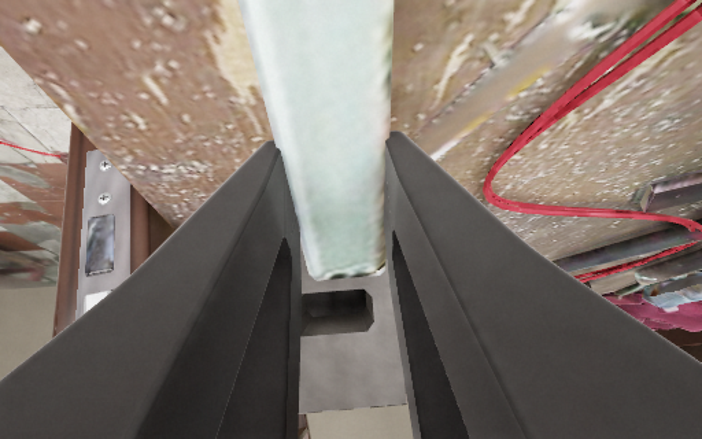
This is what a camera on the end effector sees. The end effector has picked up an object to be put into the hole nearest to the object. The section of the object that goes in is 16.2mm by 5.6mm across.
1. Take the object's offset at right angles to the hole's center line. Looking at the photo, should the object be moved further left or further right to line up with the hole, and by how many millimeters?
Further left, 3.9 mm

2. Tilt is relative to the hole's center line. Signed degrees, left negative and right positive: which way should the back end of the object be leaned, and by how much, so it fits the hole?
+4°

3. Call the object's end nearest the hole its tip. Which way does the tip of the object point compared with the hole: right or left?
Right

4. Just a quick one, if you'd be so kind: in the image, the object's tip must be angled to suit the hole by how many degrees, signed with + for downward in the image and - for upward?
-34°

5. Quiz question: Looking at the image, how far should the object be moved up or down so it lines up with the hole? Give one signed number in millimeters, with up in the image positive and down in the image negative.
-11.9 mm

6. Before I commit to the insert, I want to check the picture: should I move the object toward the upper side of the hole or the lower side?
Move it toward the lower side in the picture.

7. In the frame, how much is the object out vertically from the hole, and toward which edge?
11.9 mm, toward the top edge
